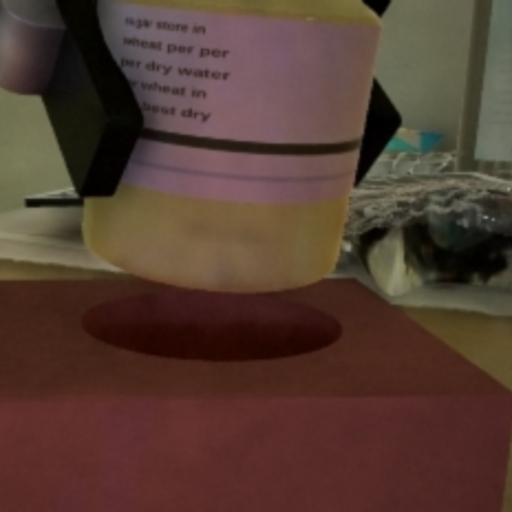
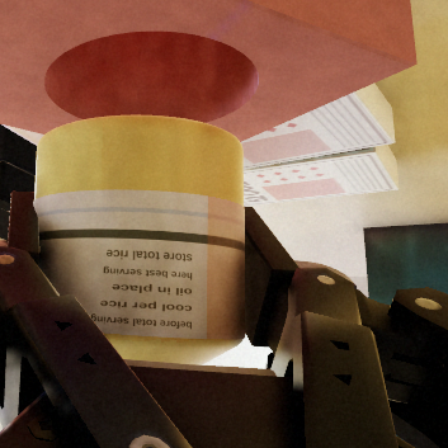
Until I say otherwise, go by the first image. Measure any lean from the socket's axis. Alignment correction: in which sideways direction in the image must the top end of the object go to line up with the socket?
Left
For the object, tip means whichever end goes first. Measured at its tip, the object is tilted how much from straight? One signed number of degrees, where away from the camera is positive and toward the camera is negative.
+5°
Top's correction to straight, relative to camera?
5° away from the camera.
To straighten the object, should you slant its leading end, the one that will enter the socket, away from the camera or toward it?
toward
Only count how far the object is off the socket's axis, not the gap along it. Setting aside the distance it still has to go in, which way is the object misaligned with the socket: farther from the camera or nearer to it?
Nearer
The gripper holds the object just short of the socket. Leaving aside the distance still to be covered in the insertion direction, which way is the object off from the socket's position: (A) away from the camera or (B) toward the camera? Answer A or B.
B
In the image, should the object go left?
No
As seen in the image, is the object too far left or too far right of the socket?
Too far left
